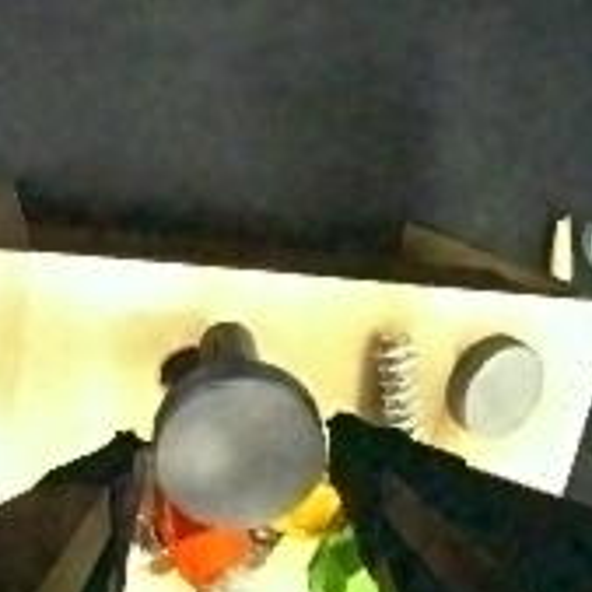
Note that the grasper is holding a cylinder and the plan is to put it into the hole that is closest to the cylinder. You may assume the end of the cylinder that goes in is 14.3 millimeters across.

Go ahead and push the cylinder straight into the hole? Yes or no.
No. Tilt the cylinder's tail end 16° right, pivoting on its leading end. Move the cylinder 0.0066 m left and 0.0115 m toward the bottom of the picture. Then guide it straight in.
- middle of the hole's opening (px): (189, 376)
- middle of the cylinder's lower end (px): (227, 347)
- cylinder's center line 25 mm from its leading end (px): (232, 391)
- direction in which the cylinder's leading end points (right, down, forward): [-0.02, -0.30, 0.96]
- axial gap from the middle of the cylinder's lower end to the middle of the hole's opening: 0.0113 m
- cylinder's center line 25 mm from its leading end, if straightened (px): (263, 386)
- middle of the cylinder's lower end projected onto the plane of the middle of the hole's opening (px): (213, 332)
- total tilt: 16°
